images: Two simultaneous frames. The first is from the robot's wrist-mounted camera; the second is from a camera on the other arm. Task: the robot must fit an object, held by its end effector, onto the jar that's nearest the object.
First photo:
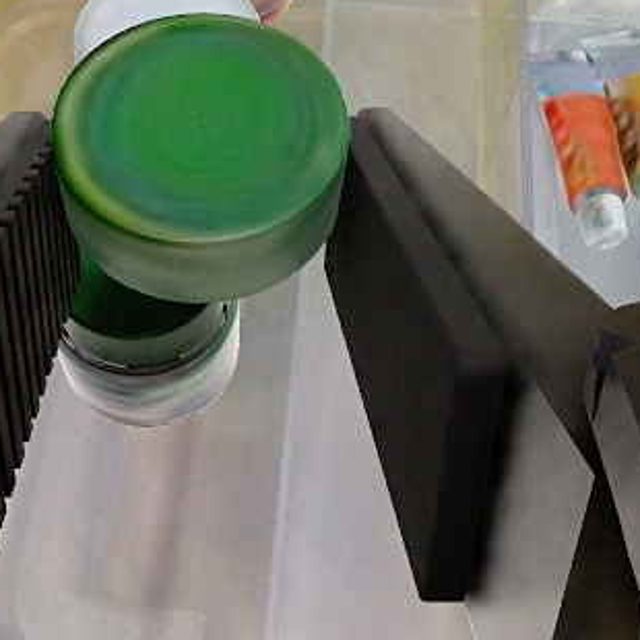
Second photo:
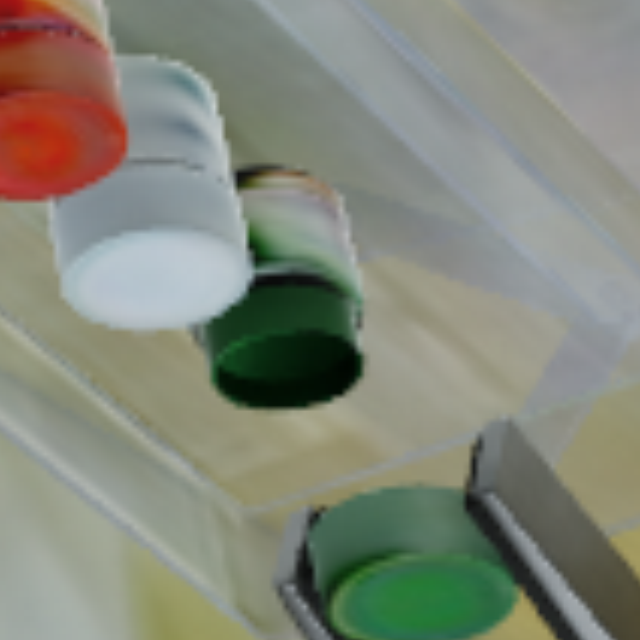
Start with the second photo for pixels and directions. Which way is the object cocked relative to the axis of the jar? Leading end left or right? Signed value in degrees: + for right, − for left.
0.2

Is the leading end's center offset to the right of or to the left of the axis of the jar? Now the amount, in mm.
right, 13.9 mm

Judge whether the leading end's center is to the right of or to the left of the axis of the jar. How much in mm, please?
right, 13.9 mm
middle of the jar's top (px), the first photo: [135, 261]
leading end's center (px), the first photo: [201, 186]
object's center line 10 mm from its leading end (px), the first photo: [200, 128]
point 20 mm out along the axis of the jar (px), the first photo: [121, 180]
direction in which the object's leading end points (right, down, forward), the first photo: [0.02, 0.43, 0.90]
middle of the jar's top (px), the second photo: [287, 370]
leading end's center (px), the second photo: [405, 534]
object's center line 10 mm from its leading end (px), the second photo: [419, 593]
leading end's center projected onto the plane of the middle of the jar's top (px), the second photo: [365, 366]
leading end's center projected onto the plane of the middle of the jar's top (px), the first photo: [207, 307]

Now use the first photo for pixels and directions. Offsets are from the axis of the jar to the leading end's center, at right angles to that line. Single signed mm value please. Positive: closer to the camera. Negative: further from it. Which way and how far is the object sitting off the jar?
9.7
